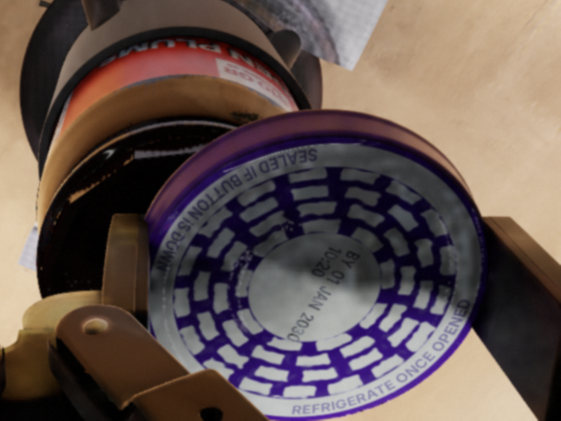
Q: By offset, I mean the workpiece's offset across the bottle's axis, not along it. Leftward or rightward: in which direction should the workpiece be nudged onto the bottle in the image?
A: Leftward
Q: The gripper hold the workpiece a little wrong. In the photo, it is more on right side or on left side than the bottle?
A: Right side
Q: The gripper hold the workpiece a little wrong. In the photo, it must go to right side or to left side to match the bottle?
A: Left side
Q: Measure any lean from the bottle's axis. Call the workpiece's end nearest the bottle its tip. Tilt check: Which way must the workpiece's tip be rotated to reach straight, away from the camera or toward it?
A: The tip must be rotated 7° away from the camera.
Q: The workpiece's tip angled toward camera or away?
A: toward
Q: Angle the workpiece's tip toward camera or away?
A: away
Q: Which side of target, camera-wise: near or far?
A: Near.
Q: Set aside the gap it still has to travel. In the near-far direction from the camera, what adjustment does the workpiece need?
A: Move it farther from the camera.
